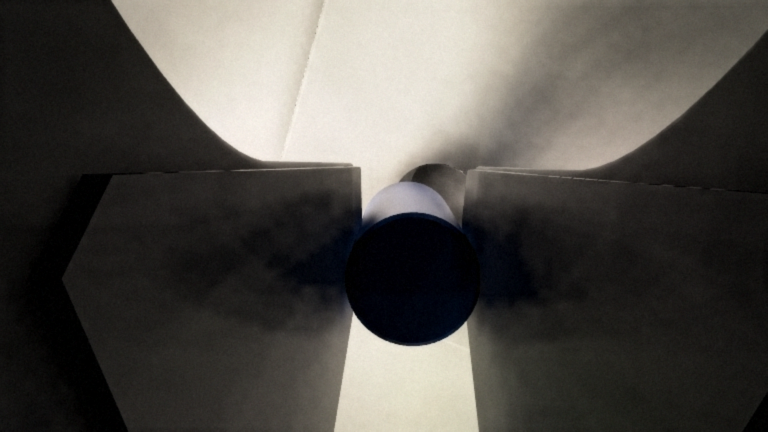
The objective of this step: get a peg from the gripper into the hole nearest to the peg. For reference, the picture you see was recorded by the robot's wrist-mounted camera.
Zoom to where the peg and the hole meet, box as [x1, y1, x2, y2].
[200, 20, 580, 400]
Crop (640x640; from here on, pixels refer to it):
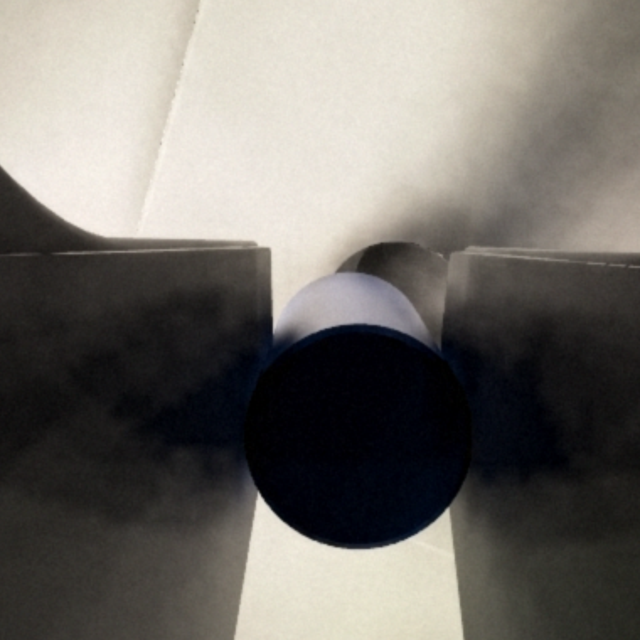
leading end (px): (349, 347)
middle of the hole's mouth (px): (398, 320)
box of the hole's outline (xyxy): [322, 242, 476, 396]
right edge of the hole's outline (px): (477, 325)
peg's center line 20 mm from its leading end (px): (352, 376)
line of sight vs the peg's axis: 7 deg
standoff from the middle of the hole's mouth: 4.4 mm
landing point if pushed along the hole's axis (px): (359, 338)
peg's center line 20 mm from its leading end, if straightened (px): (296, 398)
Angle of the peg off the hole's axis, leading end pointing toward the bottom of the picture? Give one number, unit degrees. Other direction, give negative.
6
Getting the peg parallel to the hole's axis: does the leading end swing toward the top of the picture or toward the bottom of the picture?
up
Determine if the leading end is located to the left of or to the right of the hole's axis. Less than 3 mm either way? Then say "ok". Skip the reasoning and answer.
left
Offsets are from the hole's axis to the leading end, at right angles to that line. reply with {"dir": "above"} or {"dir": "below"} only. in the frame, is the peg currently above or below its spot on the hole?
{"dir": "below"}
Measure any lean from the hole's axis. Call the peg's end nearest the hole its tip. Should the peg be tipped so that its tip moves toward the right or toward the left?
Its tip should move toward the right.
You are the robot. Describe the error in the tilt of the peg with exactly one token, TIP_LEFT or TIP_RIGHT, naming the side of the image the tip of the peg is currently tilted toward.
TIP_LEFT
